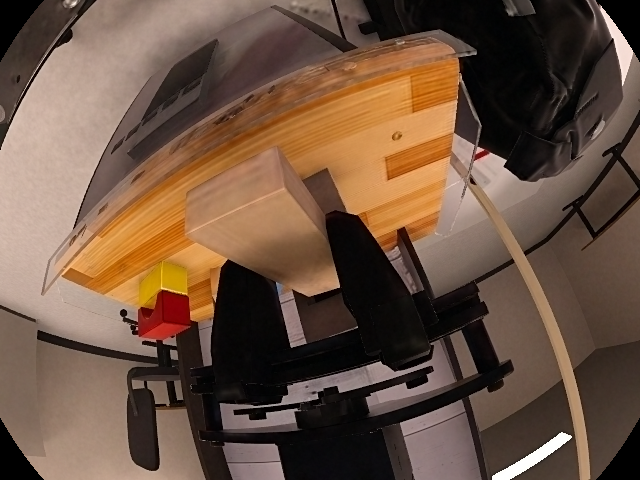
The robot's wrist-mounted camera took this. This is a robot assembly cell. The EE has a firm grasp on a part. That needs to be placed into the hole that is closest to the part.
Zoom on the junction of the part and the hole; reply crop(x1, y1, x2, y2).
crop(180, 130, 400, 350)
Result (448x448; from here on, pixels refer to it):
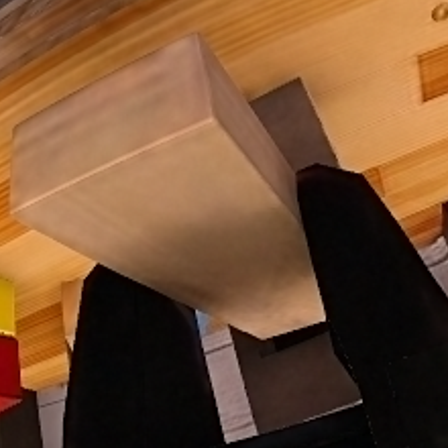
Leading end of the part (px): [306, 299]
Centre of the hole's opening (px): [302, 310]
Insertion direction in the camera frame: [0.37, 0.39, 0.84]
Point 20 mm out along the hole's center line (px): [273, 289]
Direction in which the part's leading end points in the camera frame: [0.30, 0.34, 0.89]
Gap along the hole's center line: 2 mm
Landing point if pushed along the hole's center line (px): [308, 301]
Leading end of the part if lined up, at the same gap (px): [300, 309]

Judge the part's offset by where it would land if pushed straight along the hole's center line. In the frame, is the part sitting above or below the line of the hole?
Above

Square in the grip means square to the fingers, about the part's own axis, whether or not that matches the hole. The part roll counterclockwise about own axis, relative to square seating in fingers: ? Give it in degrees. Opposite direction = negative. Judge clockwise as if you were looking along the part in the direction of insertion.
-3

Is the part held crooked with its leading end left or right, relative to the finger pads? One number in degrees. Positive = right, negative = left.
0

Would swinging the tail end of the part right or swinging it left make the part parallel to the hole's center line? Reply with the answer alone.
Left

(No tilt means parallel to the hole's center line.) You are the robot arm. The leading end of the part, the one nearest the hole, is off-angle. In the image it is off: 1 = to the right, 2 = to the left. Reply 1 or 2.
2

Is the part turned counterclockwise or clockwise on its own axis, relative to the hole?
Clockwise

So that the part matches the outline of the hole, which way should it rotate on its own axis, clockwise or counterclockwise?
Counterclockwise

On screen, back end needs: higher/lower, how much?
Higher, 4°

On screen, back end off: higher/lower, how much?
Lower, 4°
